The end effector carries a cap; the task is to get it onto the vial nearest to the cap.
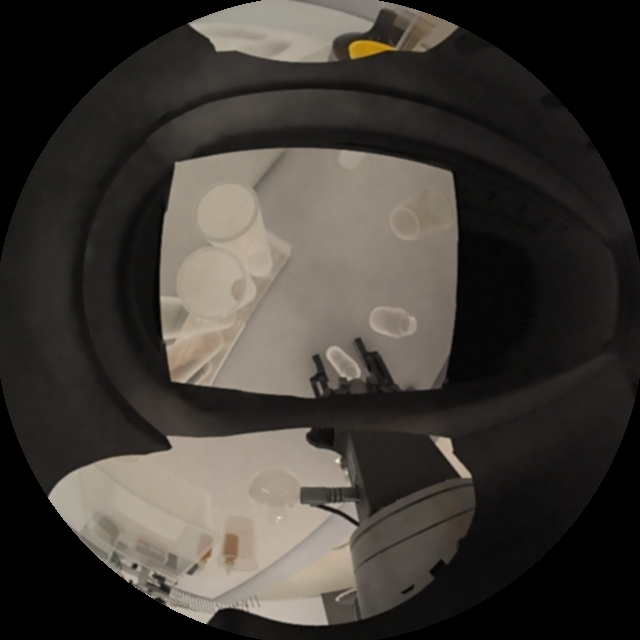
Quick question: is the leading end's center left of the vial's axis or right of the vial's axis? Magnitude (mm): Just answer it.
Right, 1.9 mm
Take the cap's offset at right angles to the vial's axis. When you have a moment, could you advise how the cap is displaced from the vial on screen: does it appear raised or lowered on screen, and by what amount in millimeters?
Lowered, 12.7 mm
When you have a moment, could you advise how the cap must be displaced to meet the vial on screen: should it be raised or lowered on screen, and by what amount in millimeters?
Raised, 12.7 mm
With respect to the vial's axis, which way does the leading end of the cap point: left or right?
Right
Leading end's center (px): (355, 387)
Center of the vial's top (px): (353, 374)
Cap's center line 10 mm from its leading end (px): (357, 391)
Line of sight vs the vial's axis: 27°
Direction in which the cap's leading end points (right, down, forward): [-0.04, -0.15, 0.99]
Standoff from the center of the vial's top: 3.0 mm
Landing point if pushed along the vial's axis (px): (354, 386)
